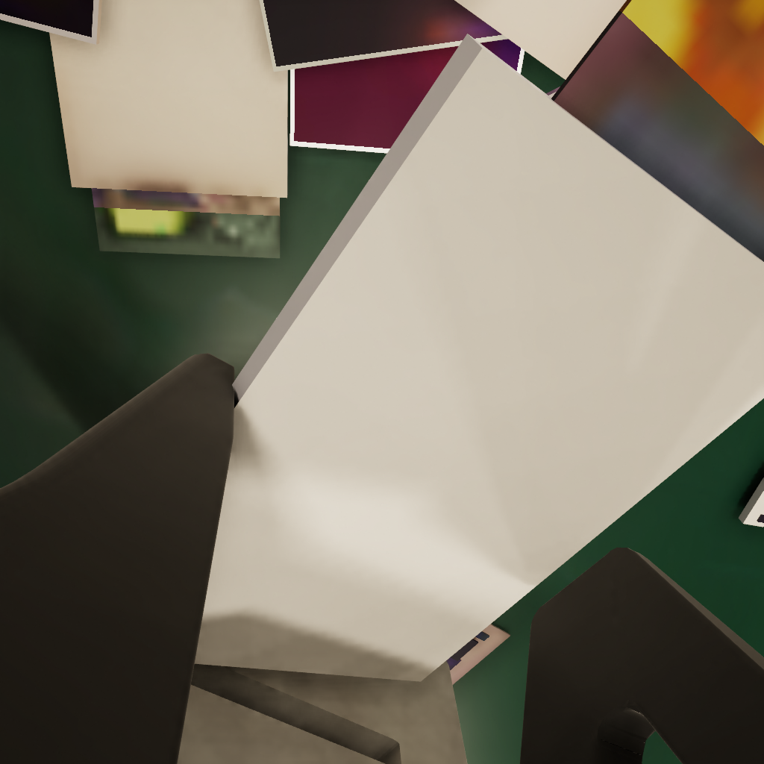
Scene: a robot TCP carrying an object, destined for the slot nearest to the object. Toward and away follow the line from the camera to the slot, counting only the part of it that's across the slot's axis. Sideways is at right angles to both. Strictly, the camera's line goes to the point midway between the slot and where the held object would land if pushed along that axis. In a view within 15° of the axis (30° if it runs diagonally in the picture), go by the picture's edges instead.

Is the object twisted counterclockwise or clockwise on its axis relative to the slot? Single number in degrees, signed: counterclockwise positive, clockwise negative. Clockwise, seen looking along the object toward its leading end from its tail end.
16

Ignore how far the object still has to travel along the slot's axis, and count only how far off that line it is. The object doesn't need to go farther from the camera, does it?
Yes, it does.

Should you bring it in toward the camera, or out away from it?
Out away from it

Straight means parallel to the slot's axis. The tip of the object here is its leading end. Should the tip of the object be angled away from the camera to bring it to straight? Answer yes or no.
no

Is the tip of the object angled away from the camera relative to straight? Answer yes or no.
yes

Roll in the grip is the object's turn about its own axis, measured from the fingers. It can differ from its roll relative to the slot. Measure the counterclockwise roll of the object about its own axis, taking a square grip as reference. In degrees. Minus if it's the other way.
16

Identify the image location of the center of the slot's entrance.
[260, 697]

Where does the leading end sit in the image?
[267, 659]

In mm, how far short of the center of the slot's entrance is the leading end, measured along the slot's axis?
11 mm

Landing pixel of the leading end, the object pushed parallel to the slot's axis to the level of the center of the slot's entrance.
[217, 711]

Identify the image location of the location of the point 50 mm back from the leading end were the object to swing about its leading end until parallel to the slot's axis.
[581, 334]

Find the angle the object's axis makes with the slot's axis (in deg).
8°
